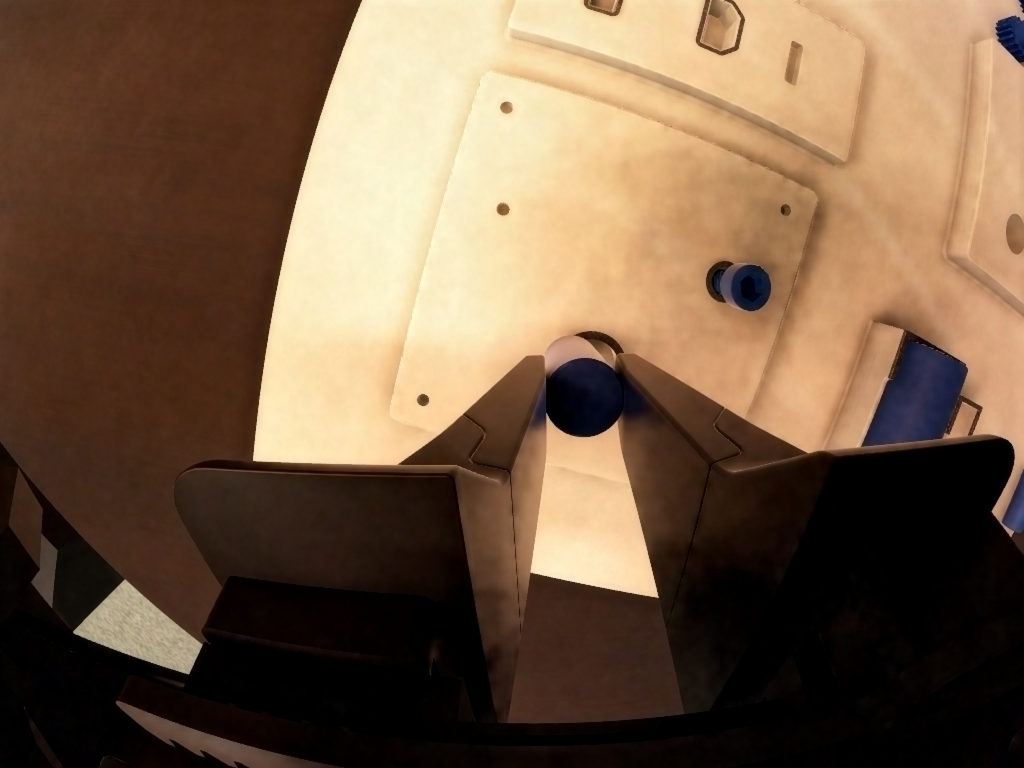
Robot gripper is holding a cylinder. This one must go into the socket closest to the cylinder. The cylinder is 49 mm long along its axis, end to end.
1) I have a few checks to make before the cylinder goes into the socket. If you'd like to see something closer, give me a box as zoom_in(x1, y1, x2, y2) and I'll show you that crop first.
zoom_in(480, 300, 630, 450)
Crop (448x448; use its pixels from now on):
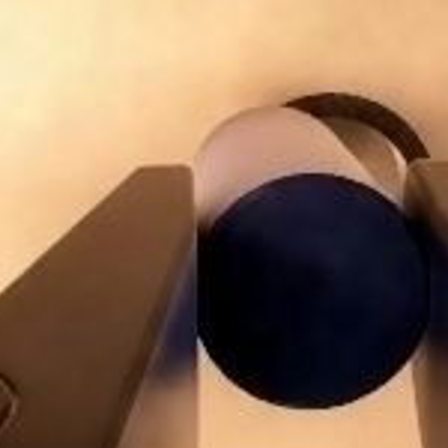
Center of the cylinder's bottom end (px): (270, 187)
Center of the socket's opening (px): (329, 202)
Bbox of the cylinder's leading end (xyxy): [188, 105, 352, 267]
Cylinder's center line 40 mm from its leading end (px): (304, 267)
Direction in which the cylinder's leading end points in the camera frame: [0.05, -0.18, 0.98]
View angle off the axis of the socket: 16 deg
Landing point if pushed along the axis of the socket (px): (267, 180)
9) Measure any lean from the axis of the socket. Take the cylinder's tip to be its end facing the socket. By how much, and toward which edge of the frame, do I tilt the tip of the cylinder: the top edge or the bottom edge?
4° toward the top edge
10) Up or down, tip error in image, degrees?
Down 4°
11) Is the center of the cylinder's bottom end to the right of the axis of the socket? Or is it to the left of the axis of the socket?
Left
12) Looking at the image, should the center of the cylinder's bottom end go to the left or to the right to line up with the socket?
Right
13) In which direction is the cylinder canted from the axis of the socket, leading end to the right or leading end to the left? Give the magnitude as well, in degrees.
Right, 3 deg
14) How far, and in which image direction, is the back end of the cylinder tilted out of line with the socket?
3° to the left
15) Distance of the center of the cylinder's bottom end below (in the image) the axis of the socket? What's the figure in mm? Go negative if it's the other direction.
-2
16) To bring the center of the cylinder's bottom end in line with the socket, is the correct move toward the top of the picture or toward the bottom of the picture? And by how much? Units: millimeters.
Down, 2 mm
